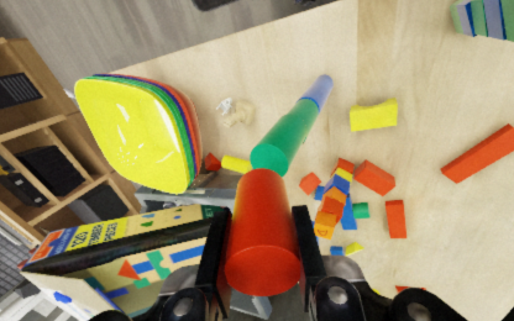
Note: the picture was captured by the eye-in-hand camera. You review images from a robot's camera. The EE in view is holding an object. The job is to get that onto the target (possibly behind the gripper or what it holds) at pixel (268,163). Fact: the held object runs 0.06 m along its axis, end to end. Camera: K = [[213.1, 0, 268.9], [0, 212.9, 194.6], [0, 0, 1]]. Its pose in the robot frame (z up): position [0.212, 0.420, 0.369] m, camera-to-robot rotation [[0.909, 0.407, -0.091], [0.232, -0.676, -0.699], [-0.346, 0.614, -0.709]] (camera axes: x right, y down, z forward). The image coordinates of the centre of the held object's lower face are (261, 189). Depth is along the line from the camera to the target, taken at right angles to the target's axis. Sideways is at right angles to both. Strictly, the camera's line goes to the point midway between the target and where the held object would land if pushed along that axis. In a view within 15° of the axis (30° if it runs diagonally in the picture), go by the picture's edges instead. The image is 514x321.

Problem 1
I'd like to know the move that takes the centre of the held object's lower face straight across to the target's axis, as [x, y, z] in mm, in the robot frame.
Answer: [-6.4, -1.8, 0.0]
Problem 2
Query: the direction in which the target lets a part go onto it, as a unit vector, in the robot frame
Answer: [0.00, 0.00, -1.00]
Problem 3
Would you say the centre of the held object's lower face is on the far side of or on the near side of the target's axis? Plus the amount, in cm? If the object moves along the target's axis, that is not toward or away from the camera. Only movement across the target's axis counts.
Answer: near side, 0.3 cm
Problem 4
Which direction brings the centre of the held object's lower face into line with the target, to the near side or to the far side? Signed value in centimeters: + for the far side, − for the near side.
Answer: 0.3
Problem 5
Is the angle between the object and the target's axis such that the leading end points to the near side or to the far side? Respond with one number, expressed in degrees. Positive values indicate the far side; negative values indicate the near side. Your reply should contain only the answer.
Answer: 18
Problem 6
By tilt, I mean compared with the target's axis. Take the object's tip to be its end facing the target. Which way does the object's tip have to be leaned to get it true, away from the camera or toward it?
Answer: Toward
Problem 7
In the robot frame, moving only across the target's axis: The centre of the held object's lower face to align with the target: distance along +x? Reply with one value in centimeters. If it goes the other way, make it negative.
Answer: -0.6
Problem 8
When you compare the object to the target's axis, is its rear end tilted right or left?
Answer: right
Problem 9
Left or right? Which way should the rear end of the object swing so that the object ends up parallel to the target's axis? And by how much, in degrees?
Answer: left, 16°
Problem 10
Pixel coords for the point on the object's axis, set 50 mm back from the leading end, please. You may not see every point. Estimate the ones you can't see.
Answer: (263, 254)
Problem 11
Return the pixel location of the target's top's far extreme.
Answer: (259, 176)
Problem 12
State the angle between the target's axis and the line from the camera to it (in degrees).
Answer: 38°
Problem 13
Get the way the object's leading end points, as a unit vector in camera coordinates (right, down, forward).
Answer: [-0.04, -0.55, 0.84]
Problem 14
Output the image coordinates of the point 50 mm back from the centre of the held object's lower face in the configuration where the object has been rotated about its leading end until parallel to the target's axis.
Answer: (219, 257)
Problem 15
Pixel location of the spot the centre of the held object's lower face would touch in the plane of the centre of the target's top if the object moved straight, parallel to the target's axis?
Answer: (277, 164)
